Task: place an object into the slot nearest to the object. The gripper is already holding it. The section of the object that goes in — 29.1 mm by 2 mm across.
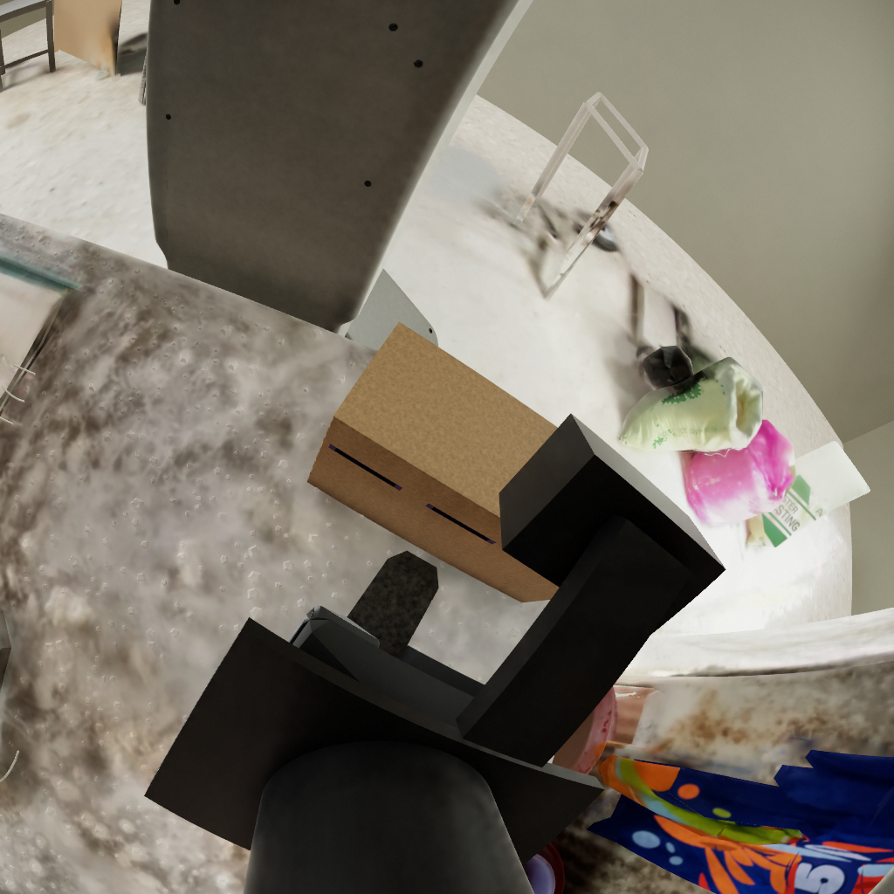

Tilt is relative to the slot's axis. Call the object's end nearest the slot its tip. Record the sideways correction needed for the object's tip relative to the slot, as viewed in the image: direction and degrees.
Left, 6°
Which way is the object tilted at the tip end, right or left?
Right
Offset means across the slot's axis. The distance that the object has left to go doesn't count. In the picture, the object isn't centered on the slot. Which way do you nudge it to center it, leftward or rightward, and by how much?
Rightward, 9.9 mm
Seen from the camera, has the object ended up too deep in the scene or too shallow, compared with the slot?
Too deep
